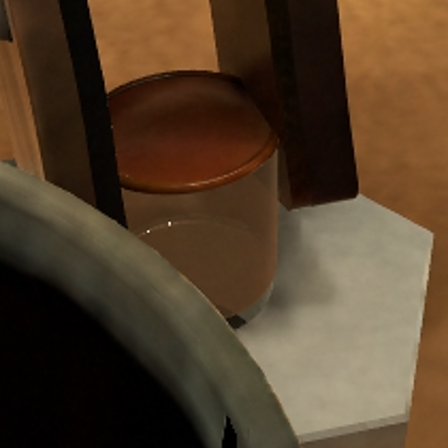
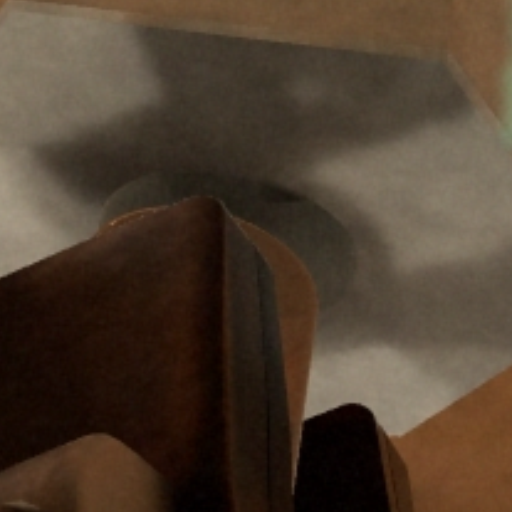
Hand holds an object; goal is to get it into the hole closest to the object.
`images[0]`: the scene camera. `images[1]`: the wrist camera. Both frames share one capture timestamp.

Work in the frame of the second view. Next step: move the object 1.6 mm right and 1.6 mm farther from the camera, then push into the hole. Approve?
Not yet. That move goes the wrong way. Swing the object's tail end 6° farther from the camera, pivoting on its leading end. Shift the object 1.6 mm right and 1.6 mm closer to the camera. Then push it straight in.
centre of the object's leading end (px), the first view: [189, 272]
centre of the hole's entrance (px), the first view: [178, 276]
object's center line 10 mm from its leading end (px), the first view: [183, 196]
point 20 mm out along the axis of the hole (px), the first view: [186, 122]
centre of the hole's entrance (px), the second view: [228, 248]
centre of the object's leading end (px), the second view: [200, 280]
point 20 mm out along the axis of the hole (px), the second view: [180, 492]
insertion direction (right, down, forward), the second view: [0.17, -0.71, 0.68]
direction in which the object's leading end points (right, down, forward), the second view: [0.18, -0.63, 0.75]
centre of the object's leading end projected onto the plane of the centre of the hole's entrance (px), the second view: [205, 255]
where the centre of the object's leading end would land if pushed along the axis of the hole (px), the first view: [188, 289]
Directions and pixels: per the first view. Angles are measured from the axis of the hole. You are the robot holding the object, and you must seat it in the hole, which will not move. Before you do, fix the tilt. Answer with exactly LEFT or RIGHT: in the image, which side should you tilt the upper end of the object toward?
RIGHT
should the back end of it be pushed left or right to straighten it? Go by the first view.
right
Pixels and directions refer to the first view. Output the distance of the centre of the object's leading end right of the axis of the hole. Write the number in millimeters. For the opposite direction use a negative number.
1.1
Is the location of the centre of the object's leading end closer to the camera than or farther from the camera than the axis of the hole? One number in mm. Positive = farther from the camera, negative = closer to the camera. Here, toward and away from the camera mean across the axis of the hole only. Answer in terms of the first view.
-2.0
